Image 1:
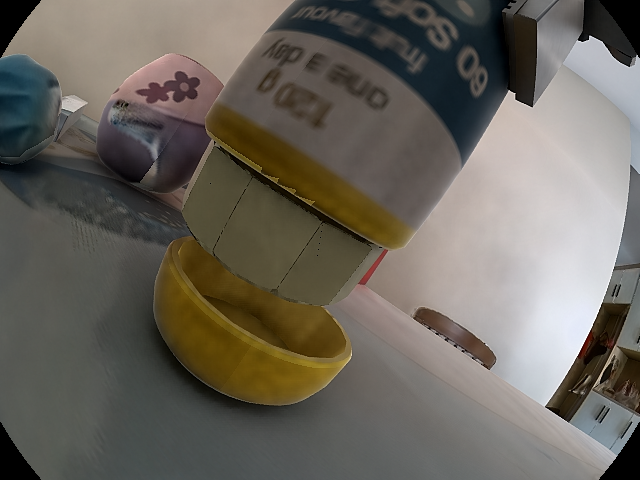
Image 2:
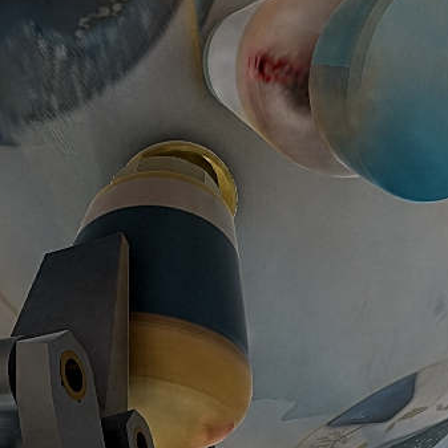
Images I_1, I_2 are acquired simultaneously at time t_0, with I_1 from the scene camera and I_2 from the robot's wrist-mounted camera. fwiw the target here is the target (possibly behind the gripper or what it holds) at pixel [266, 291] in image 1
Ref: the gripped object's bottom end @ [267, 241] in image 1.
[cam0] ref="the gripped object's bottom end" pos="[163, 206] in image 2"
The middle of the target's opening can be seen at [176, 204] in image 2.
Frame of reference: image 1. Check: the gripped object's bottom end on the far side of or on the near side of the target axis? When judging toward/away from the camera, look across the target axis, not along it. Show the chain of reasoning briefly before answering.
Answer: Image 1: leading end at [267, 241], target at [266, 291]
Image 2: leading end at [163, 206], target at [176, 204]
Let g be the gap along the axis, d the offset away from image 1's camera, and s the offset to the right in image 1
s ≈ -7.7 mm
In image 1 it looks 12.1 mm out along the axis: 0.95 g + 0.32 d + 0.02 s = 12.1
In image 2 it looks 0.1 mm out along the axis: 0.38 g - 0.78 d + 0.5 s = 0.1
Solving: g = 12.5 mm, d = 1.0 mm
So: Far side
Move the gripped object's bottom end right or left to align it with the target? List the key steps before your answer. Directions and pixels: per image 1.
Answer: Leading end at [267, 241], target at [266, 291]
Gap along the axis ≈ 12.6 mm
Pushed straight in, it lands at [245, 277]
Its miss has a component of 25.9 px left
Scale that way ≈ 3.38 px/mm
Offset = 25.9 / 3.38 = 7.7 mm
So: Right
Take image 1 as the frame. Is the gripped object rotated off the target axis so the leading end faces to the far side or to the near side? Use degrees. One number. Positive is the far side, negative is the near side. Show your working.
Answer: If it were straight, the gripped object would be seen about 81° from end-on
It's seen about 69° from end-on
Its back end leans 81 - 69 = 12° to the near side, so its leading end points to the far side
So: 12
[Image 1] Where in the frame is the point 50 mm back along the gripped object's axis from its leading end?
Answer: [366, 94]
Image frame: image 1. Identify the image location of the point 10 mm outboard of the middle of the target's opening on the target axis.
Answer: [284, 264]
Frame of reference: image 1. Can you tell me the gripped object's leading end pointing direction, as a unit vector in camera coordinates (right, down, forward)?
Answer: [-0.56, 0.79, 0.25]
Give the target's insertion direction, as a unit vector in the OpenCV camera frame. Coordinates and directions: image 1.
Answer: [-0.55, 0.84, 0.04]
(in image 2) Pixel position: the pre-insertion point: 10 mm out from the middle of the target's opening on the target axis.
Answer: [177, 212]
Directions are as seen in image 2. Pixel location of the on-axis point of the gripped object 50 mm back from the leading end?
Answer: [152, 282]
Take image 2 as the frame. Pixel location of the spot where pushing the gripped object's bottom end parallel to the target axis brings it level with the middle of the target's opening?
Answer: [162, 196]
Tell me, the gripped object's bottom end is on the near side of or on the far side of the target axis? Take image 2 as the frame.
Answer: Near side
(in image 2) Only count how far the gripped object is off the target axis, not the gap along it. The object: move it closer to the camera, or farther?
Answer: Farther
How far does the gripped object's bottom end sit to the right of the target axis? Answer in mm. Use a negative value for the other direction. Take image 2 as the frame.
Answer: -6.1
